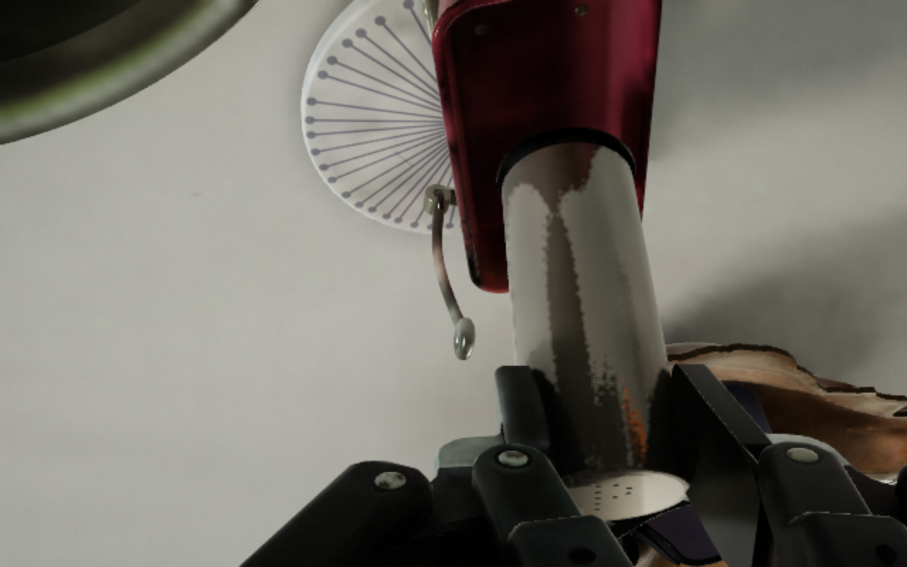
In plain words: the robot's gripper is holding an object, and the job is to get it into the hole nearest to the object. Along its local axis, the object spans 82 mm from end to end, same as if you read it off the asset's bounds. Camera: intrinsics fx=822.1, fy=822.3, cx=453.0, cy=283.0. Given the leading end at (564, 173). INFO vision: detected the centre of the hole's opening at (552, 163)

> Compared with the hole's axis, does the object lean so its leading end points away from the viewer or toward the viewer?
toward
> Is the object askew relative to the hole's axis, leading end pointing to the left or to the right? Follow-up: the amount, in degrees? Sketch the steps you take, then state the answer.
Leading end at (564, 173)
50 mm back along its center line: (588, 351)
If it were straight, that would be at (616, 338)
The difference has a component of 30.6 px to the left
At about 4.75 px/mm, that's 30.6 / 4.75 = 6.4 mm
Its tail end leans asin(6.4 / 50) = 7° that way, so its leading end points to the right
So: right, 7°
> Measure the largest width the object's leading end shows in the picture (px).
139 px
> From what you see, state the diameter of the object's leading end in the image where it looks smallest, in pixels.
88 px
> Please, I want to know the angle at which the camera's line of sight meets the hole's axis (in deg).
46°
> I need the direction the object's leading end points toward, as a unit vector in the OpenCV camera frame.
[-0.03, -0.84, 0.54]
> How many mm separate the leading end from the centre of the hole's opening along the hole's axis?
4.3 mm
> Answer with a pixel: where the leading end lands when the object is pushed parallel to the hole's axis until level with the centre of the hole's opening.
(561, 161)
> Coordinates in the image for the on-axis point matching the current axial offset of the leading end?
(556, 175)
